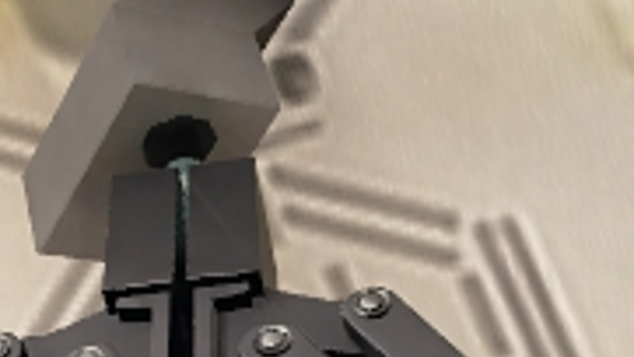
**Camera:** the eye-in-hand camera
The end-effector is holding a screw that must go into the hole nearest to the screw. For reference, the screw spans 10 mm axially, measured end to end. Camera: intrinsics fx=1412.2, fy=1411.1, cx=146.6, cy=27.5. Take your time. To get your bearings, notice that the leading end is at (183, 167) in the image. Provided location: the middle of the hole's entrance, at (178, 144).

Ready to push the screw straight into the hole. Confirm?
No. Swing the screw's rear end 7° right and 4° toward the camera, pivoting on its leading end. Move the screw 3 mm toward the camera. Then push it straight in.
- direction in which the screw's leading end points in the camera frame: [-0.10, -0.74, 0.67]
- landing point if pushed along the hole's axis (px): (181, 161)
